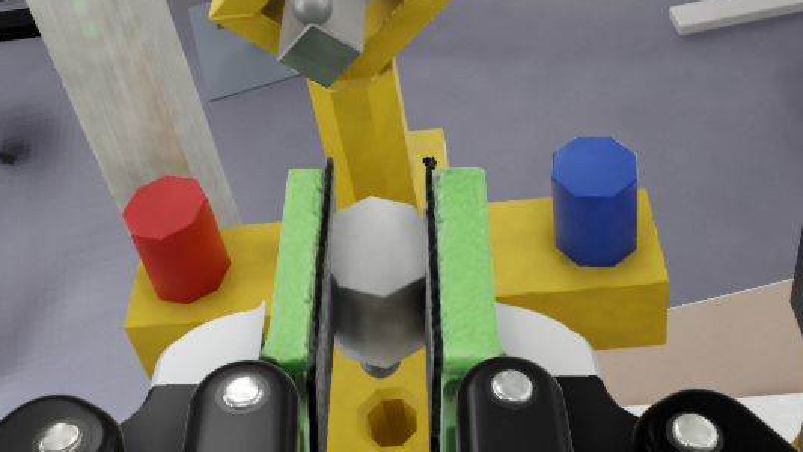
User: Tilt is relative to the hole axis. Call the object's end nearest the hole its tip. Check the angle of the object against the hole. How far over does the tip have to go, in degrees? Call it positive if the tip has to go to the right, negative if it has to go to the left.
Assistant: +6°

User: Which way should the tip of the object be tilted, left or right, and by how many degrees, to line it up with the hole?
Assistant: Right, 6 degrees

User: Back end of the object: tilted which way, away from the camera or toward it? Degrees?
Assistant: Toward the camera, 8°

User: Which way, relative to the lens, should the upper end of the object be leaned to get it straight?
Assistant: Away from the lens
